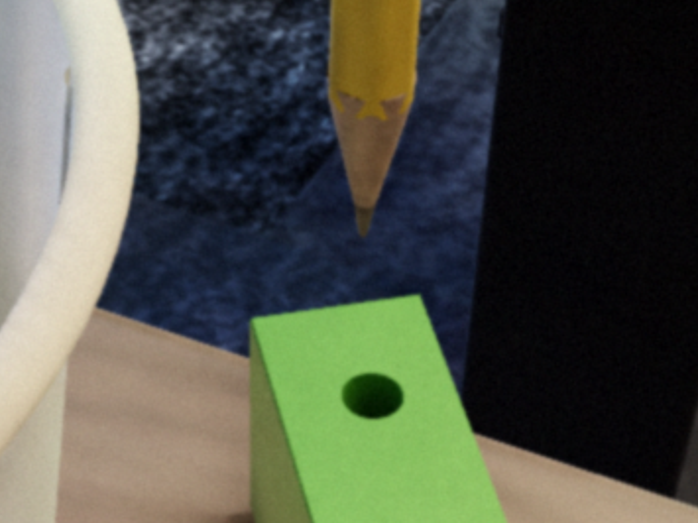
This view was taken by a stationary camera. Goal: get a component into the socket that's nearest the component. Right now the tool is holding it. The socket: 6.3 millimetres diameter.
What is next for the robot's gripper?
Move the component 0.002 m to the right and 0.005 m away from the viewer. Then push it straight in.
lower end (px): (362, 234)
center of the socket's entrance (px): (372, 395)
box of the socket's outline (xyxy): [341, 373, 403, 418]
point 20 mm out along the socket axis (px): (382, 249)
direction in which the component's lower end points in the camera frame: [-0.10, 0.66, 0.74]
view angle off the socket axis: 43°
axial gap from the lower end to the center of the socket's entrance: 0.026 m
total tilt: 1°
